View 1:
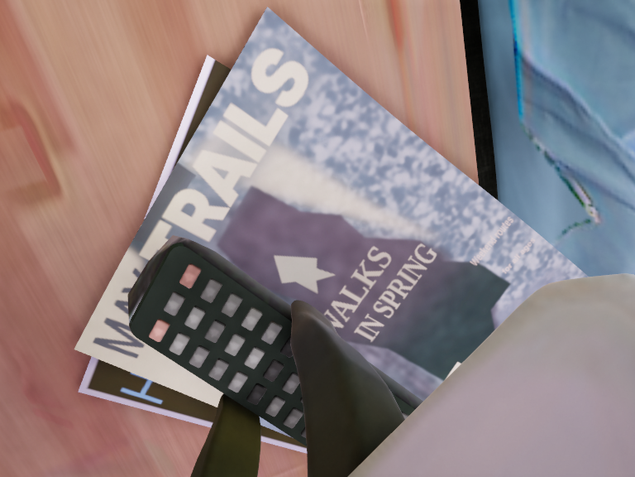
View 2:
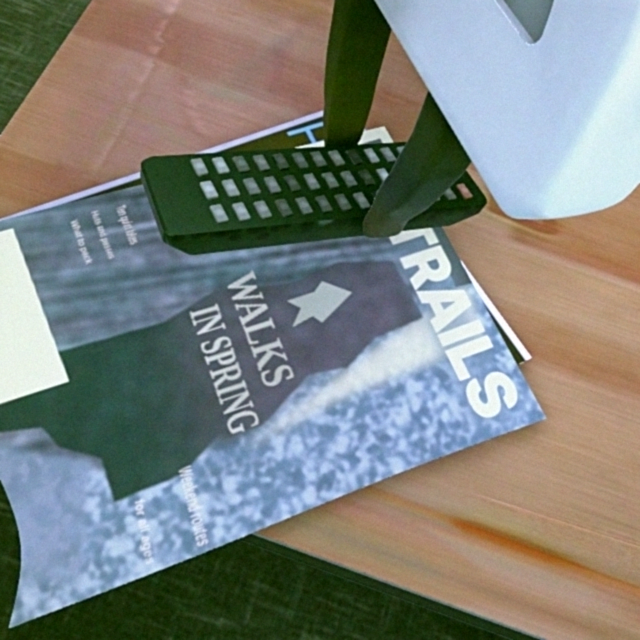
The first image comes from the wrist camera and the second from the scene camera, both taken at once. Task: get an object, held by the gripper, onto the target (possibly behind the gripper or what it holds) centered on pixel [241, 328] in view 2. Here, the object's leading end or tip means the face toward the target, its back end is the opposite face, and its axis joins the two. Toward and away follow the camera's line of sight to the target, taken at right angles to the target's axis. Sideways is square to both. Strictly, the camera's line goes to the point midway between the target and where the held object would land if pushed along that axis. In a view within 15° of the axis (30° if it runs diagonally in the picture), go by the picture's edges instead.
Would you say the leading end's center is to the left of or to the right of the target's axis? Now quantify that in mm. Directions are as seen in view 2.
33.2 mm right
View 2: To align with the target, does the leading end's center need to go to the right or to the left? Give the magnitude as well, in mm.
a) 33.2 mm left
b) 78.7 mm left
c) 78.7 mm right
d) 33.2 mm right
a
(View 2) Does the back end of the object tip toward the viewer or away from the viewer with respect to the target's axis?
away
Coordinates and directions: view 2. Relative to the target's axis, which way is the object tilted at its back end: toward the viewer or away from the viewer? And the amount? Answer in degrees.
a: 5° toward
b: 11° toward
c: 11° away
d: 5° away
c
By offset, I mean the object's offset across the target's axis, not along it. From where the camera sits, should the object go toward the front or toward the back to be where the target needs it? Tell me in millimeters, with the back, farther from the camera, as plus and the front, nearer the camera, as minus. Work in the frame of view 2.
-38.7 mm
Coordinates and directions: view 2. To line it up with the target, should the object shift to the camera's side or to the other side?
the camera's side
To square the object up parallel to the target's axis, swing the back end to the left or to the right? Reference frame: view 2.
left
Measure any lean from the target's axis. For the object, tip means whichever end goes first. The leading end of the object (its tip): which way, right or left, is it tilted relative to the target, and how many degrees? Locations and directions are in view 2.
Left, 9°
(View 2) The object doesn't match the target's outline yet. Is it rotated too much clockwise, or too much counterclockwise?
It's rotated too much clockwise.
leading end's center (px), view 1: [310, 368]
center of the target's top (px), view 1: [361, 304]
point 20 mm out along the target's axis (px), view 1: [372, 320]
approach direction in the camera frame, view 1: [-0.24, -0.32, 0.92]
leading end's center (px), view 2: [321, 207]
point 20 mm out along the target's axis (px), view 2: [241, 314]
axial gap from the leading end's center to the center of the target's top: 71.9 mm
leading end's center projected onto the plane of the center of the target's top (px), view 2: [307, 273]
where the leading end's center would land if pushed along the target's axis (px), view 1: [284, 297]
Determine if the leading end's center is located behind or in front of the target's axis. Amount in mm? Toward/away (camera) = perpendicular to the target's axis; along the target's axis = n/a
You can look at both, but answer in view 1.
31.7 mm in front
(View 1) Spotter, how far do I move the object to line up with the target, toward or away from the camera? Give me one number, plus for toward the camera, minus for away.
-31.7 mm
